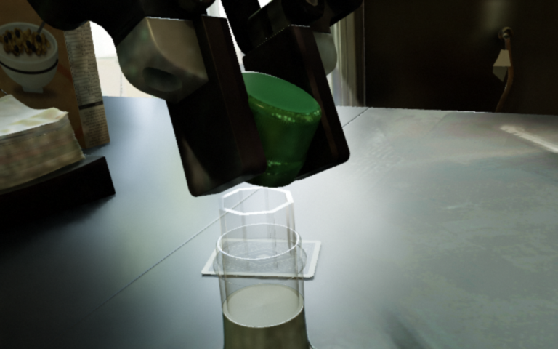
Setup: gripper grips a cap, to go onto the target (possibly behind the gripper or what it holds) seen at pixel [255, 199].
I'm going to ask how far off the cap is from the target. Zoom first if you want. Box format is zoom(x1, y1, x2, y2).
zoom(190, 70, 380, 260)
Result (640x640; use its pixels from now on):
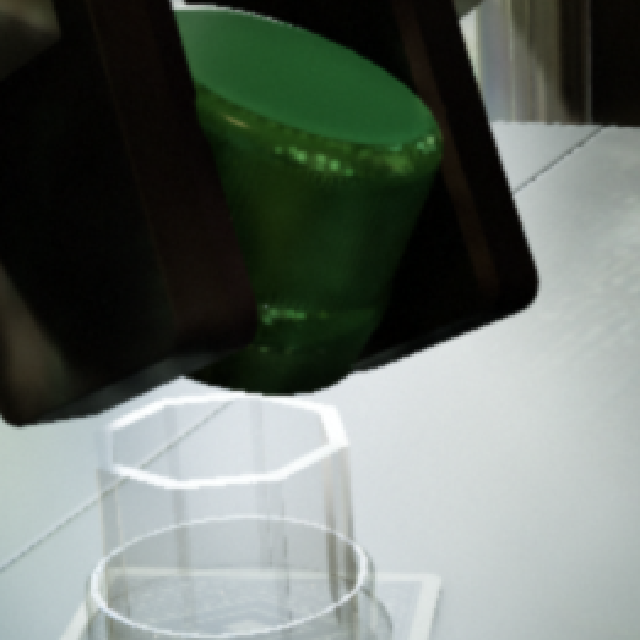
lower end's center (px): (202, 304)
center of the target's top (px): (218, 437)
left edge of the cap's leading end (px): (42, 259)
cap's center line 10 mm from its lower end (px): (245, 191)
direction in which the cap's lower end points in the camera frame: [-0.34, 0.83, 0.44]
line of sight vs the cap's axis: 64 degrees
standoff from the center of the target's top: 11 mm
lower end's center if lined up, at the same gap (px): (207, 304)
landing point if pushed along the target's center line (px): (213, 437)
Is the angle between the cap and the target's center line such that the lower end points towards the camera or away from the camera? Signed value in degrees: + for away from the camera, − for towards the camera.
11
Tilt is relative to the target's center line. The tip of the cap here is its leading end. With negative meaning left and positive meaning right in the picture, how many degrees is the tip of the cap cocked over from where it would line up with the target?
-23°
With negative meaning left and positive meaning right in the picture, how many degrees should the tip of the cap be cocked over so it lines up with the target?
23°
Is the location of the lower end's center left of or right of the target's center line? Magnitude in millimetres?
0 mm
